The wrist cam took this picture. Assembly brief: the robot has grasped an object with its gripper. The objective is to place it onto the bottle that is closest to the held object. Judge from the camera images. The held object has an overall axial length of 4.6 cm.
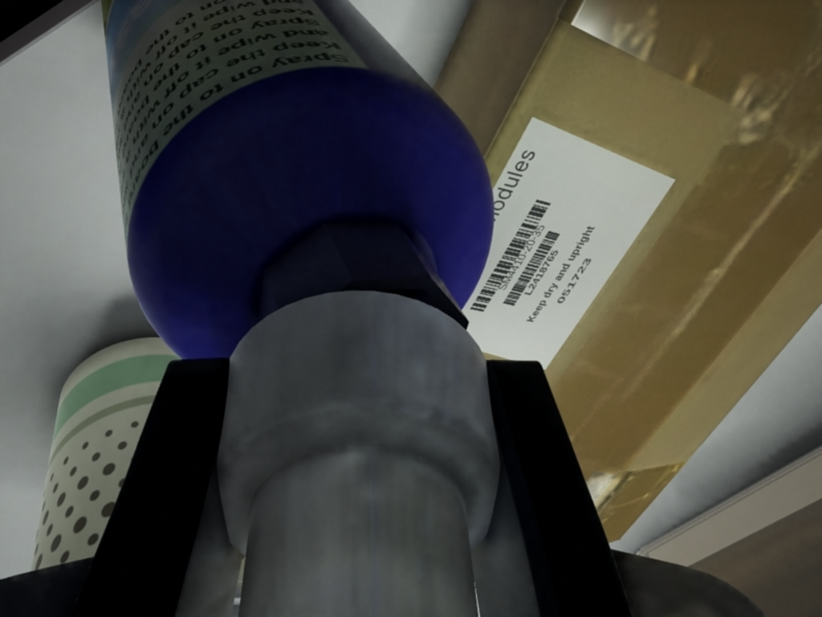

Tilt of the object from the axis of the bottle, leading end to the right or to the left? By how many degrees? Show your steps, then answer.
Leading end at (358, 393)
20 mm back along its center line: (359, 553)
If it were straight, that would be at (423, 544)
The difference has a component of 62.2 px to the left
At about 11.31 px/mm, that's 62.2 / 11.31 = 5.5 mm
Its rear end leans asin(5.5 / 20) = 16° that way, so its leading end points to the right
Answer: 16° right

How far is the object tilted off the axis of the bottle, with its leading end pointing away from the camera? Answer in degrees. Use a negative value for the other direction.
5
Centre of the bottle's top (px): (375, 358)
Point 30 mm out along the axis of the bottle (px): (483, 583)
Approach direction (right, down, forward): [-0.34, -0.60, 0.73]
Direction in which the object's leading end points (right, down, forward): [-0.06, -0.62, 0.78]
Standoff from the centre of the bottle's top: 4.5 mm
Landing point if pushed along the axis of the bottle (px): (347, 366)
